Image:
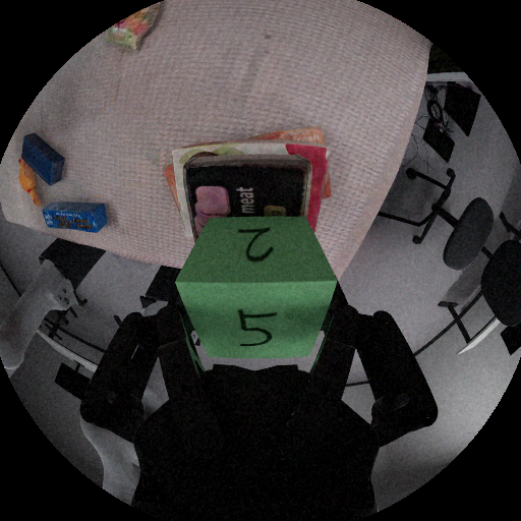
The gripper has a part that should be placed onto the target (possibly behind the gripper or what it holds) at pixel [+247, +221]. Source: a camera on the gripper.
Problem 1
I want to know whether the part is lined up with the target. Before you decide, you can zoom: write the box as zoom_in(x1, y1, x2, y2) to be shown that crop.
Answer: zoom_in(170, 120, 420, 370)
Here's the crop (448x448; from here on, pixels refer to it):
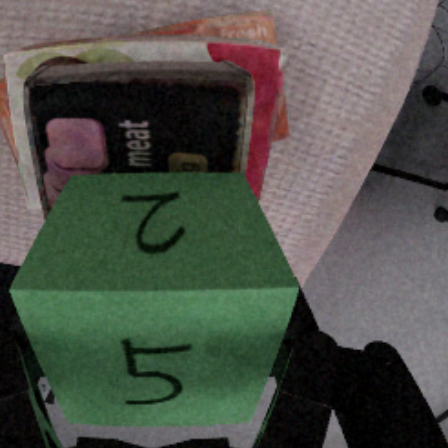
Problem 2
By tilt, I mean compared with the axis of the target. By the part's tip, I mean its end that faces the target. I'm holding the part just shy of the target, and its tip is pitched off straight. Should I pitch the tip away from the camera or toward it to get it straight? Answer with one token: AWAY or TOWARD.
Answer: TOWARD
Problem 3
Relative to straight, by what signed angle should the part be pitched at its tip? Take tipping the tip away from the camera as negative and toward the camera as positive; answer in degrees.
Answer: +4°
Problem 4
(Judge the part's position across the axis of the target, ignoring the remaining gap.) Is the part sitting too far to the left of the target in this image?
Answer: No
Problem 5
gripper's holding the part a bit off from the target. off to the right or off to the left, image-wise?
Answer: to the right
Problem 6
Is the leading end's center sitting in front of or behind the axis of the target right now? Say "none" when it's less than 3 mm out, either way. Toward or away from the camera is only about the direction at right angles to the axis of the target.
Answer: Behind
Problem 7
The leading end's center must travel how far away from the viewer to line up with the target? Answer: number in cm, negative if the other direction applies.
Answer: -2.7
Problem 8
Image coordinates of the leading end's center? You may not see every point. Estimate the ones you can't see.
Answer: (158, 244)
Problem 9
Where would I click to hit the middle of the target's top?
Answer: (137, 180)
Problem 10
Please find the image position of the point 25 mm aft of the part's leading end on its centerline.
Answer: (157, 281)
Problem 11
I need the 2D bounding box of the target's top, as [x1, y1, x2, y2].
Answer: [20, 91, 255, 254]
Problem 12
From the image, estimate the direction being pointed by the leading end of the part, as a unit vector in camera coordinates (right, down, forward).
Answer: [0.00, -0.58, 0.82]
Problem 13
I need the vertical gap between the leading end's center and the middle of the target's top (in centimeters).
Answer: 0.6
